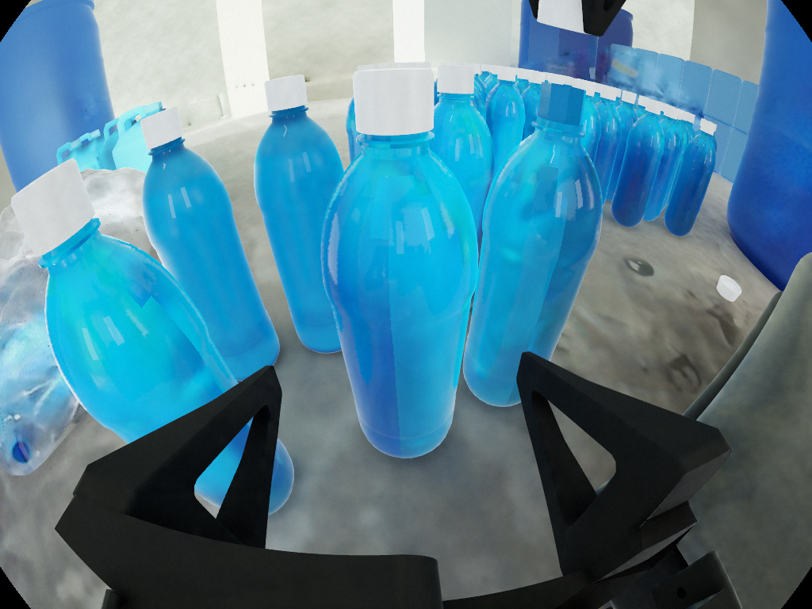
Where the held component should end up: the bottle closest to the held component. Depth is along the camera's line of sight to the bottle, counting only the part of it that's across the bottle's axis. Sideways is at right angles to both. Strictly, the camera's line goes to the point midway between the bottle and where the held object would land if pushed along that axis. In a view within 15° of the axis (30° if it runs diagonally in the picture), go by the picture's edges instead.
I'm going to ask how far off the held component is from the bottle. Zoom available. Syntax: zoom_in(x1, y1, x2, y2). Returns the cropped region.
zoom_in(510, 0, 640, 130)
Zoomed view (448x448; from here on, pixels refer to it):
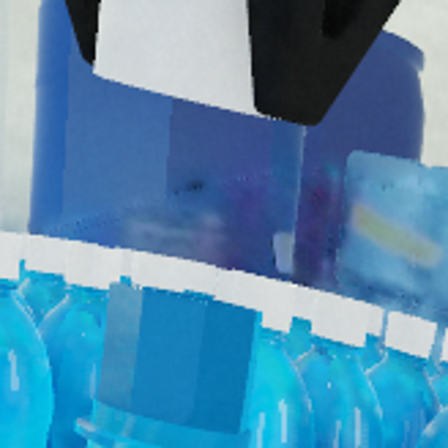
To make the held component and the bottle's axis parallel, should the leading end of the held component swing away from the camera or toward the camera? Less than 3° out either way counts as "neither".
toward
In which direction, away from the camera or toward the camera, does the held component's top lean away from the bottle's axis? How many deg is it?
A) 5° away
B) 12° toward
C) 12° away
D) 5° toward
B
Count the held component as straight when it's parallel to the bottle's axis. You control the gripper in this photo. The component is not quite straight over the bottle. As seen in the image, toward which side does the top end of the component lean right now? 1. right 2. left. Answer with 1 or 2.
1
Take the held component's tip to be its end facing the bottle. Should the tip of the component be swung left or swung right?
It should be swung right.
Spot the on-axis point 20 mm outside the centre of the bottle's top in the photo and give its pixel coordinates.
[199, 178]
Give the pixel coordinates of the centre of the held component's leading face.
[193, 93]
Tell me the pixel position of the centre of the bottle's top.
[187, 295]
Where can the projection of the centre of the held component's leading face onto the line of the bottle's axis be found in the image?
[205, 96]
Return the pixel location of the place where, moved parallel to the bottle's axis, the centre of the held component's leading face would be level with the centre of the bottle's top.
[176, 293]
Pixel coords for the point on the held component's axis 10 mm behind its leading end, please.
[200, 35]
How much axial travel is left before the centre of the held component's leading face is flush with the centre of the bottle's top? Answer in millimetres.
34 mm
